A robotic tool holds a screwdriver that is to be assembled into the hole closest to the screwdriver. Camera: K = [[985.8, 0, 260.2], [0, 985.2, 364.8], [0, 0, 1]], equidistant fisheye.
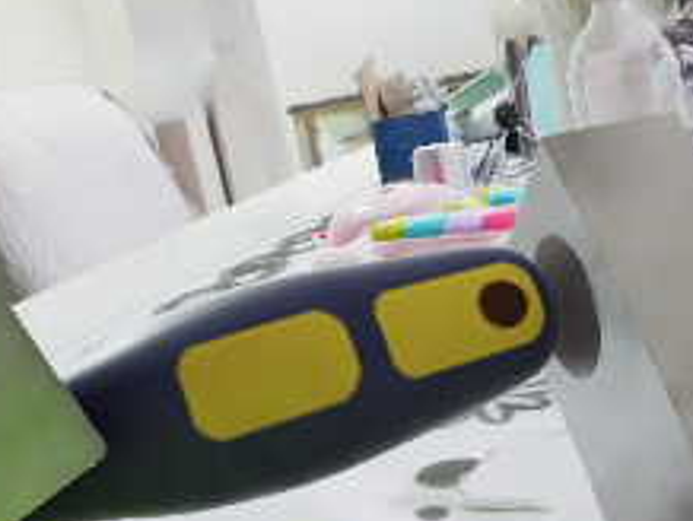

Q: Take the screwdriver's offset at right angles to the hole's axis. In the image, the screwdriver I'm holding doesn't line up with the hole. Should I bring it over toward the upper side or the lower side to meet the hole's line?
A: lower
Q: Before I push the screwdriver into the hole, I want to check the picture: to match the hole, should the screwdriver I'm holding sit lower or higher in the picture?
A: lower
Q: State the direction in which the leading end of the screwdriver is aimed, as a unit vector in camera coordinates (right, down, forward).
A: [0.91, -0.27, 0.32]
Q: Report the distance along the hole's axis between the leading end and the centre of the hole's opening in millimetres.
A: 9.0 mm
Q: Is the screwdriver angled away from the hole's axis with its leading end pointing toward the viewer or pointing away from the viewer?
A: away
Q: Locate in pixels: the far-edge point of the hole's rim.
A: (538, 313)
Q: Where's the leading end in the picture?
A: (525, 307)
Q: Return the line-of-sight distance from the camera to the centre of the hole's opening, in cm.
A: 16.7 cm
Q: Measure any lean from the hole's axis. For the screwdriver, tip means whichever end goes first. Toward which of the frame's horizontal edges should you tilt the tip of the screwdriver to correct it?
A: Toward the bottom edge
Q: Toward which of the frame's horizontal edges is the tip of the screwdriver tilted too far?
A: Toward the top edge
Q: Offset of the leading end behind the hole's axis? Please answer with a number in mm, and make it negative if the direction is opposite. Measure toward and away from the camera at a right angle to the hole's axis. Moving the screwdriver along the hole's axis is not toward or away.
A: -5.0
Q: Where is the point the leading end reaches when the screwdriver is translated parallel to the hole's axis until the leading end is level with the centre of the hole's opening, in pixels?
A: (574, 295)
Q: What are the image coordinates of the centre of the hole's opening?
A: (565, 307)
